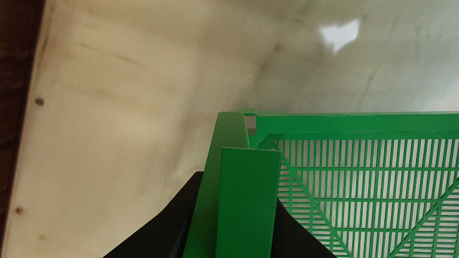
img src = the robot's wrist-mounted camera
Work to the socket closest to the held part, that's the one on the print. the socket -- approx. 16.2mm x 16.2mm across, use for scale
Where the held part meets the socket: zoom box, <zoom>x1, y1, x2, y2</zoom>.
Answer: <zoom>170, 60, 270, 160</zoom>
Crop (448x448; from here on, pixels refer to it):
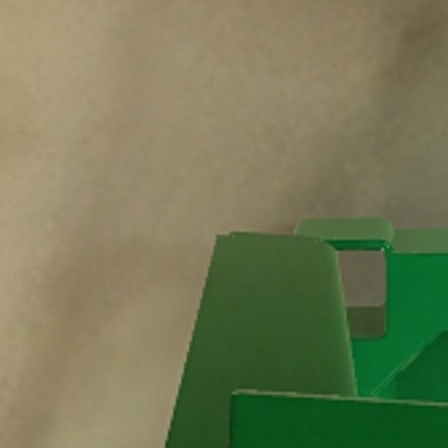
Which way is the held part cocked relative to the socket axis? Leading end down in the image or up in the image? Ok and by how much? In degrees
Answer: Up, 3°
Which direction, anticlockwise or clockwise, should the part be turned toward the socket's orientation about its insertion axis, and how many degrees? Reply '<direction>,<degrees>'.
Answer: anticlockwise,6
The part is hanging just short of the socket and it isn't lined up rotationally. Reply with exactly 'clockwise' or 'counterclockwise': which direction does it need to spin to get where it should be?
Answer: counterclockwise
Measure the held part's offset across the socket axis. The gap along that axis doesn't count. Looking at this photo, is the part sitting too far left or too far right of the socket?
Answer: It's sitting too far left.
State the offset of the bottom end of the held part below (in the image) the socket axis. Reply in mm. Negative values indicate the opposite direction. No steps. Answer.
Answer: -4.7
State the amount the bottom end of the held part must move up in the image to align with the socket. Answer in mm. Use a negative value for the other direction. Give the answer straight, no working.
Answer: -4.7
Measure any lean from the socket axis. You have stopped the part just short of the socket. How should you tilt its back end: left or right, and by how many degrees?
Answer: Left, 4°
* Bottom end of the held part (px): [275, 279]
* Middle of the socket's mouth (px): [339, 294]
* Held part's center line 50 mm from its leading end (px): [270, 376]
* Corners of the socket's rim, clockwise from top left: [292, 249], [386, 247], [387, 339], [294, 340]
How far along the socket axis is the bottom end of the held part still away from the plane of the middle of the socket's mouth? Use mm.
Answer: Unclear when looking along the axis: probably 7 to 32 mm. A look from the side would help.
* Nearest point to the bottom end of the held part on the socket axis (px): [337, 308]
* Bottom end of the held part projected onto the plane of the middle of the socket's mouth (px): [280, 266]
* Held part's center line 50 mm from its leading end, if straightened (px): [243, 356]
